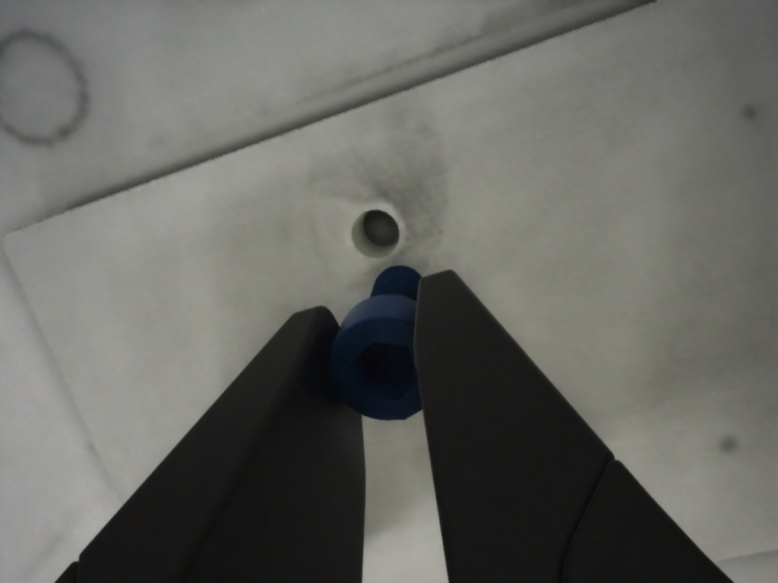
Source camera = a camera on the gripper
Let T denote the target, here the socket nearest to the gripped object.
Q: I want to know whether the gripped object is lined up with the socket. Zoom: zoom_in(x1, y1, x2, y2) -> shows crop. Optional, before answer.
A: zoom_in(240, 120, 490, 370)
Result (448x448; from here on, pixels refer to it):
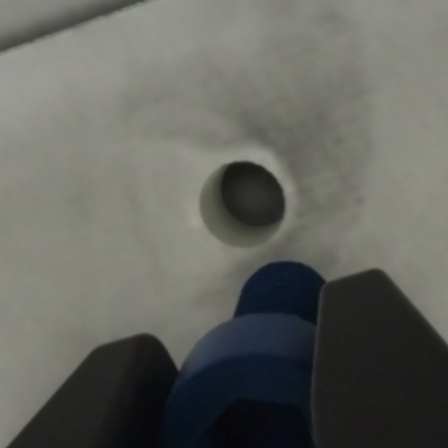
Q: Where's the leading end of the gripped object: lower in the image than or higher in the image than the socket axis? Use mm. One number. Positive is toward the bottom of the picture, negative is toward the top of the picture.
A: 5.9
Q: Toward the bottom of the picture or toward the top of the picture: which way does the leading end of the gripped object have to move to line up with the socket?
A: up
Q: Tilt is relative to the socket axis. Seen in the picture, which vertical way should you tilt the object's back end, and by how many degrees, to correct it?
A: Up, 5°
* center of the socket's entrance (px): (242, 204)
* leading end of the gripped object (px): (286, 304)
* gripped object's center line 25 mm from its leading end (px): (263, 430)
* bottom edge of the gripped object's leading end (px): (286, 348)
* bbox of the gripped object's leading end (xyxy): [240, 259, 333, 347]
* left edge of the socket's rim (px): (200, 203)
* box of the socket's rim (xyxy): [200, 161, 284, 246]
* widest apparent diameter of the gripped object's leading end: 93 px
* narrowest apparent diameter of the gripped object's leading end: 87 px
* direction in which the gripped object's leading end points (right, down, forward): [0.08, -0.32, 0.94]
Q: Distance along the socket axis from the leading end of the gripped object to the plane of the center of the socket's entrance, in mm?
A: Unclear when looking along the axis: roughly 18 to 29 mm. A look from the side would settle it.
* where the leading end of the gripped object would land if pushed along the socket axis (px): (304, 261)
